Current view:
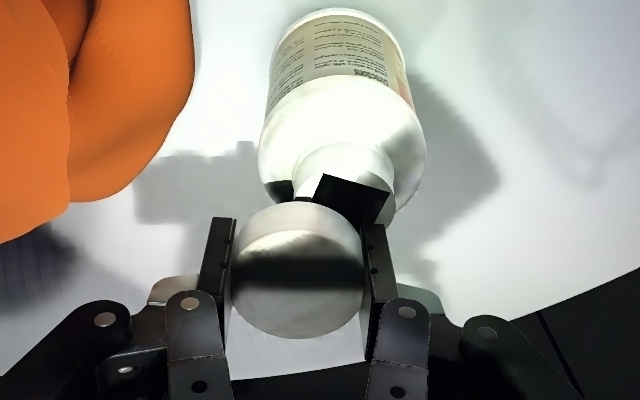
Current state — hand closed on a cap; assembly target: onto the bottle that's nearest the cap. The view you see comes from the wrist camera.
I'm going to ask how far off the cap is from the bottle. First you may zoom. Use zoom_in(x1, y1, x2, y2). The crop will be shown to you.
zoom_in(120, 100, 420, 400)
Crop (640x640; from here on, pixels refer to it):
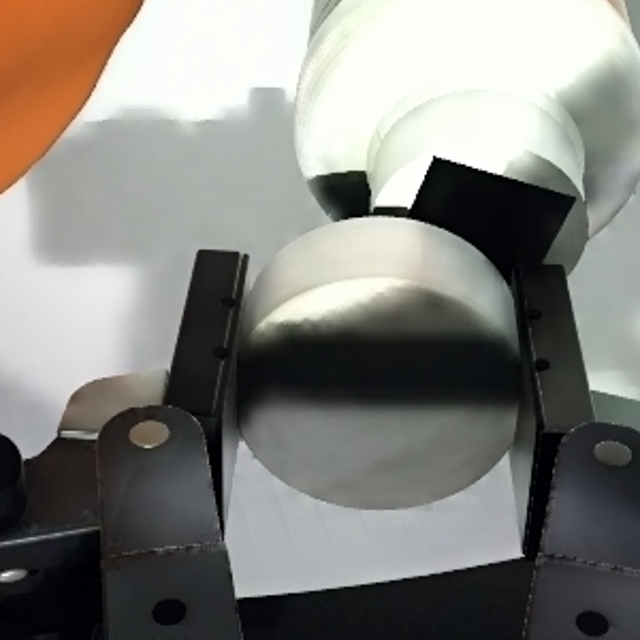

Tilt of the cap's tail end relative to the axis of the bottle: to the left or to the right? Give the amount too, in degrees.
0°
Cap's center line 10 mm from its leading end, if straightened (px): x=379, y=384
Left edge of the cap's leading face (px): x=243, y=335
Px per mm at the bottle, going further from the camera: 5.6
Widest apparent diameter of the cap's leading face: 276 px
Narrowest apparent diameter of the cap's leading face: 222 px
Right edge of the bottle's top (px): x=589, y=231
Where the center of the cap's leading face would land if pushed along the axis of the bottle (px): x=382, y=301
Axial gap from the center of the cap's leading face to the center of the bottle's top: 7.0 mm
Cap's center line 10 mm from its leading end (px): x=379, y=378
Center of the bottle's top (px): x=478, y=232

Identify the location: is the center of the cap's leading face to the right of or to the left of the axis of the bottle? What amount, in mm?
Left, 13.9 mm

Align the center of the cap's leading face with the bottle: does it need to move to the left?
No

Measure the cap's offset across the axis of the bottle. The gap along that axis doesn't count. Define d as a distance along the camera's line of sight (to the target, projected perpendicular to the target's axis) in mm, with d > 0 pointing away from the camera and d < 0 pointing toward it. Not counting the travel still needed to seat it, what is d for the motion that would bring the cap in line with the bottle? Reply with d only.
-12.8

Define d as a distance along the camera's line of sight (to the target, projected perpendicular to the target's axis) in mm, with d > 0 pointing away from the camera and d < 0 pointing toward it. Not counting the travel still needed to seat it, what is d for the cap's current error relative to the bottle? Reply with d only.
12.8
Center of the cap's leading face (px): x=380, y=334

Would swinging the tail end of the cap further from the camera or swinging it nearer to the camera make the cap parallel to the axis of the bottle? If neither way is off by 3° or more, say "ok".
Further

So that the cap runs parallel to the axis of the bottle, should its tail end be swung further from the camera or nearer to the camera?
Further
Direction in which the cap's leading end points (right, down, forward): [-0.01, -0.52, 0.86]
